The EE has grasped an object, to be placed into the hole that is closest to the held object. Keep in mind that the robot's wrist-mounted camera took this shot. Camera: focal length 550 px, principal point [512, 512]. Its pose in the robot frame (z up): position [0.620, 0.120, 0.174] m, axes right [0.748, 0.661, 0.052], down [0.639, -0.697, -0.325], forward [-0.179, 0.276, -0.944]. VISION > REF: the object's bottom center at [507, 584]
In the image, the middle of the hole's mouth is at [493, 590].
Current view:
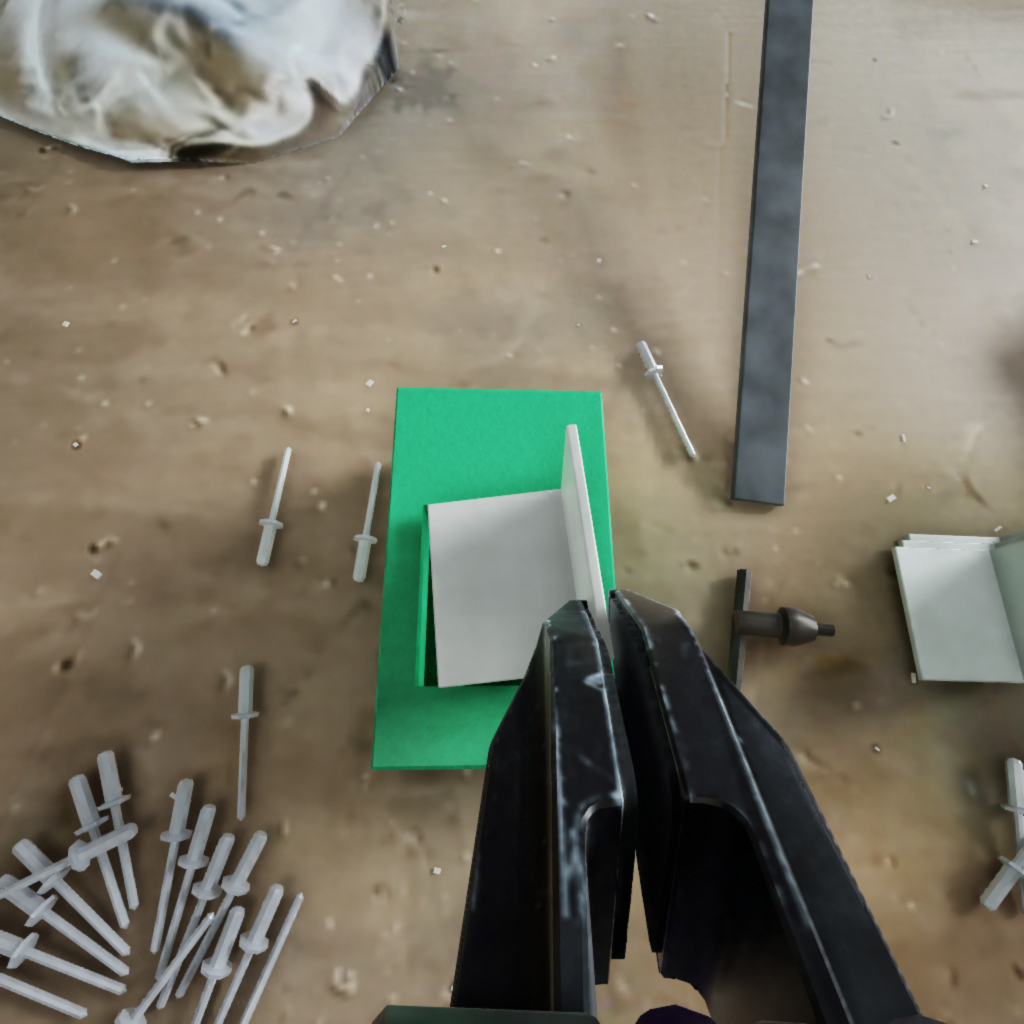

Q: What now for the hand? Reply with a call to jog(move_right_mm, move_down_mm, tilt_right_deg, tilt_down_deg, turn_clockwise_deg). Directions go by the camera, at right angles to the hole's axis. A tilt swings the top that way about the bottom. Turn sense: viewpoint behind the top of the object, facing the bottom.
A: jog(-3.2, 0.7, 6, 0, 6)
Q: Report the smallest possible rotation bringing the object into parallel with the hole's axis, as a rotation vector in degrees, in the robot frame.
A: [-4, 4, 0]
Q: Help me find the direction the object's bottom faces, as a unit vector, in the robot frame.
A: [0.08, 0.07, -0.99]
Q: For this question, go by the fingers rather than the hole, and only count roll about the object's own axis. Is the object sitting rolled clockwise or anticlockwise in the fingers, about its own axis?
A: anticlockwise
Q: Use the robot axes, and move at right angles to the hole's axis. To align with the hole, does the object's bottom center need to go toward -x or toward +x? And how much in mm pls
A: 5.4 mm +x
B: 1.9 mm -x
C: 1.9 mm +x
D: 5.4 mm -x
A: B
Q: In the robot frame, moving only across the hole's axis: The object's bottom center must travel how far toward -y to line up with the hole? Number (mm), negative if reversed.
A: 2.6
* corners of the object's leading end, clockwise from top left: [428, 506], [568, 490], [595, 670], [439, 688]
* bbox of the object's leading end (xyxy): [428, 490, 595, 688]
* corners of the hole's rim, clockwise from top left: [423, 504], [562, 506], [570, 685], [414, 686]
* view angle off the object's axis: 12°
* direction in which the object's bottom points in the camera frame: [0.05, 0.32, 0.94]
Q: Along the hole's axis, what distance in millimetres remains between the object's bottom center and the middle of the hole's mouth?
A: Can't tell exactly when looking along the axis: about 0 to 10 mm. A look from the side would settle it.
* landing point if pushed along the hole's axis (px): [506, 587]
